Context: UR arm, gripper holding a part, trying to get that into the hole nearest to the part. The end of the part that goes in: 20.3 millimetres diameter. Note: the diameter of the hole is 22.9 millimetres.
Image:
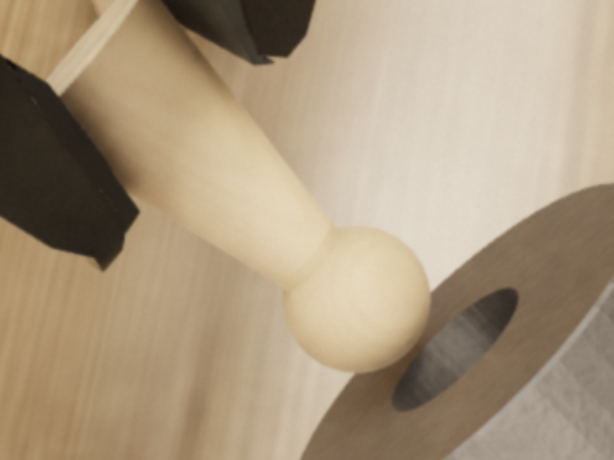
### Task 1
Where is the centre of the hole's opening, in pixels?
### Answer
(453, 349)

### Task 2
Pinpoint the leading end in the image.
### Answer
(407, 345)

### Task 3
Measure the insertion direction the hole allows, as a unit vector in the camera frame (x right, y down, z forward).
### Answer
[0.71, 0.67, 0.19]

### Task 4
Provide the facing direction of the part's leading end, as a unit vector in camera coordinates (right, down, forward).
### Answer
[0.74, 0.61, 0.29]

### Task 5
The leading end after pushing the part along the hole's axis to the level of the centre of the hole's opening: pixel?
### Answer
(422, 359)

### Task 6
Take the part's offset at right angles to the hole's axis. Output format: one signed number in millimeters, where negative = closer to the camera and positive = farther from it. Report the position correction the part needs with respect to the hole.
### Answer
-7.3

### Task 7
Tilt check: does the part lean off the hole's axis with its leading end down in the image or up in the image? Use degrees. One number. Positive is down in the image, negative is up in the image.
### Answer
-2.7

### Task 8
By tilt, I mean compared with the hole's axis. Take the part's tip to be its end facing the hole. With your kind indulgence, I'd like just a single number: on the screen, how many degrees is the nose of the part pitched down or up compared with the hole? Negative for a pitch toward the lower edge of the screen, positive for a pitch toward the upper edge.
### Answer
+2.7°

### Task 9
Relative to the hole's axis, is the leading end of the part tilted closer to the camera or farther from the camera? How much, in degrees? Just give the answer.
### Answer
6.2° farther
